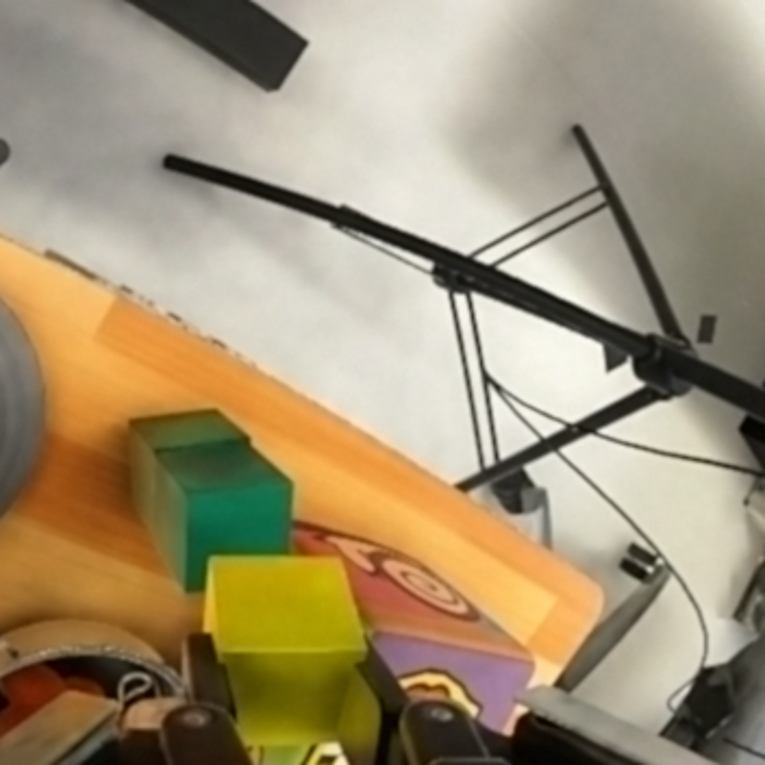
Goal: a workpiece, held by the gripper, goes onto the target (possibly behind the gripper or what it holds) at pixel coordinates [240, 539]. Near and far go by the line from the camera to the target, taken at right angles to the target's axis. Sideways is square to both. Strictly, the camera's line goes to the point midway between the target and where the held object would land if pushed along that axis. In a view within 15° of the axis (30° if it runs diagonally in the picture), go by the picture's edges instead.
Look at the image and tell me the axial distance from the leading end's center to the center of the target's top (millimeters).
28.1
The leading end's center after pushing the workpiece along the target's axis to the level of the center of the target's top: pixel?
(225, 551)
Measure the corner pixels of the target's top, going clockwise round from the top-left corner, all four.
(186, 493), (296, 481), (287, 580), (184, 596)
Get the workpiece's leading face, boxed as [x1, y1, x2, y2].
[201, 556, 340, 651]
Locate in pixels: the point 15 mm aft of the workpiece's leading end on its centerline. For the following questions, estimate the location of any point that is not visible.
(276, 654)
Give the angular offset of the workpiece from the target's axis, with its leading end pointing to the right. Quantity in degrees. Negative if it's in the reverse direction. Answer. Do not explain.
19
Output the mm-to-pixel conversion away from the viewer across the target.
3.2
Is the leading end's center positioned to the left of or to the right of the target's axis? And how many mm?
5.0 mm left
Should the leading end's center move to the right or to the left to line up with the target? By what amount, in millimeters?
5.0 mm right
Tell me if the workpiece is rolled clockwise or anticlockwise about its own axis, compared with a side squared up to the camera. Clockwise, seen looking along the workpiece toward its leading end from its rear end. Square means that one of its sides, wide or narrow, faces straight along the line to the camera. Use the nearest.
clockwise
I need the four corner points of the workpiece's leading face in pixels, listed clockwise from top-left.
(210, 556), (340, 557), (319, 651), (201, 651)
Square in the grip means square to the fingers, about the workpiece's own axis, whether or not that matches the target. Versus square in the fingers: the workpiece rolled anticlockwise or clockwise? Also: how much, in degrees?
1° clockwise
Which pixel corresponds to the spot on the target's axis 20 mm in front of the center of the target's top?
(271, 575)
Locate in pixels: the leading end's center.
(268, 606)
